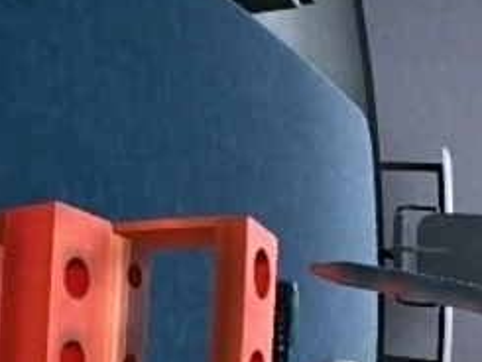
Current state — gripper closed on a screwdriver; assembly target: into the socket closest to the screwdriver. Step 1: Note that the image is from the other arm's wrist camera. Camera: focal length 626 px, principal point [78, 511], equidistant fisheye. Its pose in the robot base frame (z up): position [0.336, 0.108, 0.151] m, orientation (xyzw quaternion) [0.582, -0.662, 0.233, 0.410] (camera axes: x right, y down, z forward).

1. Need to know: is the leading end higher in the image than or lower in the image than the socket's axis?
Higher
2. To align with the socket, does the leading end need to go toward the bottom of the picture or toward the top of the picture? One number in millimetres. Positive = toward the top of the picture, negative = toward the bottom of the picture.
-1.7
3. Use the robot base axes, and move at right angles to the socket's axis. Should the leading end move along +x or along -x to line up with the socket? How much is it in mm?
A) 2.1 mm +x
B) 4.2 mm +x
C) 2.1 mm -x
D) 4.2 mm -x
C
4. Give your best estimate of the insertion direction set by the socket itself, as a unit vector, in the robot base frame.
[0.00, 0.00, -1.00]
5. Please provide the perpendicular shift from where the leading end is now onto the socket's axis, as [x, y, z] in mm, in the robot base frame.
[-2.1, 2.6, 0.0]
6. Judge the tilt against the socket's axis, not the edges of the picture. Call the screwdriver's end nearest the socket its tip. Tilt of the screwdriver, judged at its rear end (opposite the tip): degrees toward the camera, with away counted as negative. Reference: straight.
14°
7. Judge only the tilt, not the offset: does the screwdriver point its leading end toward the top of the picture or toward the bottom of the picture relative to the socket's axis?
Up
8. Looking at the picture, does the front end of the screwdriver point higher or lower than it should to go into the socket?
higher
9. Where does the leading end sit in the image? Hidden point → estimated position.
[310, 268]
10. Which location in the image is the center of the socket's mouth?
[262, 274]
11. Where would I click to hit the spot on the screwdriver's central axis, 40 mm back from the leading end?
[470, 297]
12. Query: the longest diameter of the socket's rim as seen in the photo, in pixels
51 px
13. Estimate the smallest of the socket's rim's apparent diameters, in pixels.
16 px
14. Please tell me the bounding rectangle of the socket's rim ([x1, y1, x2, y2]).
[253, 248, 270, 299]
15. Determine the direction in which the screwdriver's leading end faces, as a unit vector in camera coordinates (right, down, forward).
[-0.66, -0.34, 0.68]
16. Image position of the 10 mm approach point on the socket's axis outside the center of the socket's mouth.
[302, 275]
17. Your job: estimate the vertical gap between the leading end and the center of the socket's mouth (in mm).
11.4 mm
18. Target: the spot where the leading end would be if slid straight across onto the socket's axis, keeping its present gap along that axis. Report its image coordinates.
[307, 275]
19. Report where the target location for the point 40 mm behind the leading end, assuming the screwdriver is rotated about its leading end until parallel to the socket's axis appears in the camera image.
[477, 279]
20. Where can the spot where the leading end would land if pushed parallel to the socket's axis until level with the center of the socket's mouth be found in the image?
[266, 267]
